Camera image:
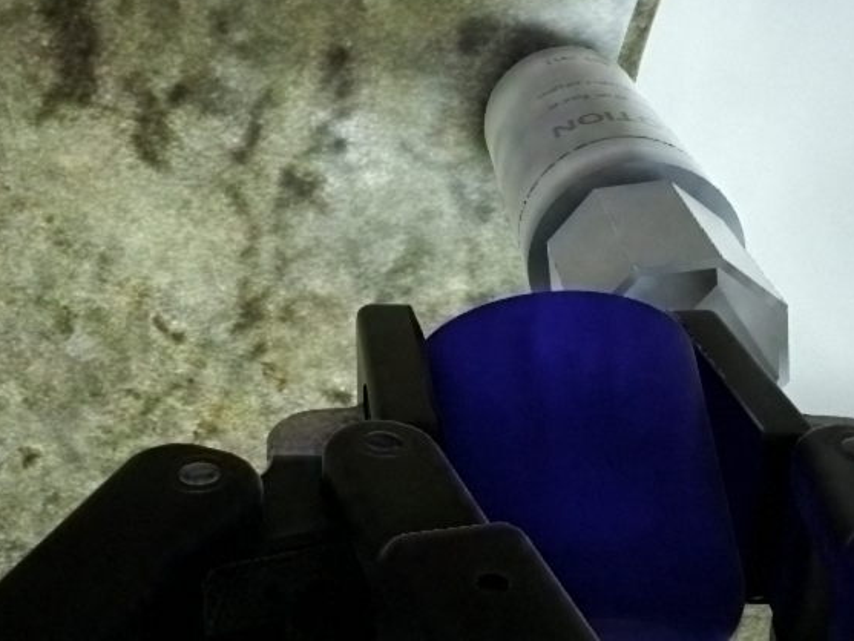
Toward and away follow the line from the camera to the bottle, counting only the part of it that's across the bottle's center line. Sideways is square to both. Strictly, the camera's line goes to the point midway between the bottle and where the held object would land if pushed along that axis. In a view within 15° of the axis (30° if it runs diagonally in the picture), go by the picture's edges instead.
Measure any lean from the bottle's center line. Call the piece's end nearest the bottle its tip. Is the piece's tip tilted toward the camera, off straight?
Yes.
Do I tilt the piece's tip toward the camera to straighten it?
No.
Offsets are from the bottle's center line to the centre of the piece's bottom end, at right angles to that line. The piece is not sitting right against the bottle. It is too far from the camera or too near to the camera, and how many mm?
Too near to the camera, by 13 mm.
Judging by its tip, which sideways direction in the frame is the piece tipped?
Right
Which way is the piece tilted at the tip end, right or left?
Right
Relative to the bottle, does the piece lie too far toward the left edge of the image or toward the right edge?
It lies too far toward the left edge.
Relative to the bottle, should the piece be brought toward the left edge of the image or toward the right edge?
It should be brought toward the right edge.
